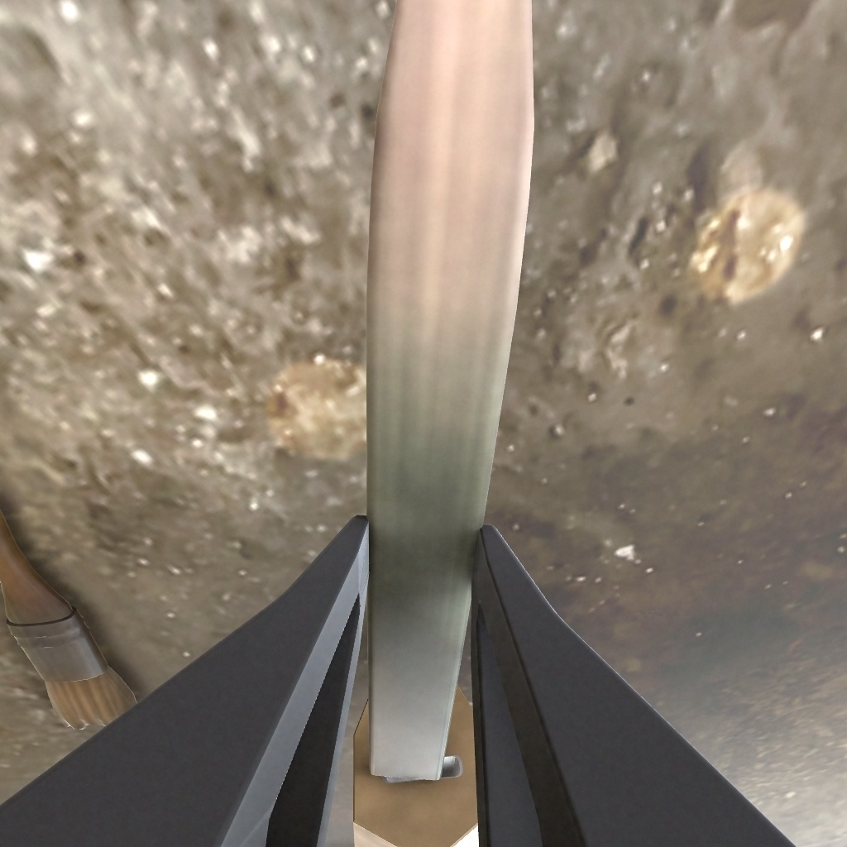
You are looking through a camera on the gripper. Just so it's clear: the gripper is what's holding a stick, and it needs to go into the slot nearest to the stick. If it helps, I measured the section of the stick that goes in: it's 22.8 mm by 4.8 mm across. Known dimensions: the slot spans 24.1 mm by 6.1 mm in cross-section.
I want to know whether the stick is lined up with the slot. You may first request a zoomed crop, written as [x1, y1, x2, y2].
[260, 590, 500, 830]
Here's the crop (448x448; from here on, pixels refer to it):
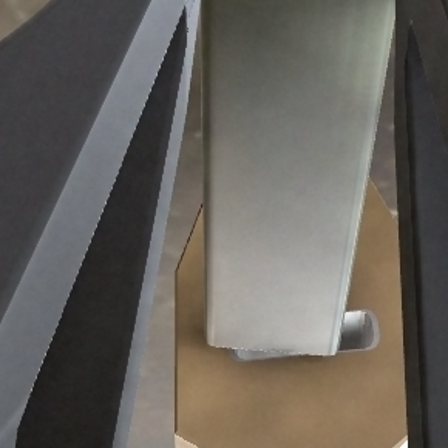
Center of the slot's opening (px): (303, 334)
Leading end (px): (272, 340)
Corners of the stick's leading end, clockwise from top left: (207, 320), (338, 331), (337, 360), (204, 349)
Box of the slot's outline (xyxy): [233, 310, 375, 360]
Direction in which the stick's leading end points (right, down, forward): [-0.05, 0.80, 0.60]
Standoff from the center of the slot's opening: 1.3 mm
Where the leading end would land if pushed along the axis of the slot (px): (271, 344)
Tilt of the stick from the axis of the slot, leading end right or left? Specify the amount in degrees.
1° left
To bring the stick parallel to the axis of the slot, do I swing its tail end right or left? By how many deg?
1° left
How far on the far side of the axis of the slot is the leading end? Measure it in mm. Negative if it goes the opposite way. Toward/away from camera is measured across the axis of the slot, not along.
-1.9
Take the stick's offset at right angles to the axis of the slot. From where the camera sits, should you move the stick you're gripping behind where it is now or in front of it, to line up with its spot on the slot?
Behind
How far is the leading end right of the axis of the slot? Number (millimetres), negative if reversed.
-5.4
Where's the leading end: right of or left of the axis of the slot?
Left
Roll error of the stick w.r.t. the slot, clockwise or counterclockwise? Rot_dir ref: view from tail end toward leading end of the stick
Clockwise
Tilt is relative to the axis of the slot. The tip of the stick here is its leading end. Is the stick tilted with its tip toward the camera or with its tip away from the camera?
It's tilted 4° with its tip away from the camera.
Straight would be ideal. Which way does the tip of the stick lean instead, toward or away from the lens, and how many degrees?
Away from the lens, 4°
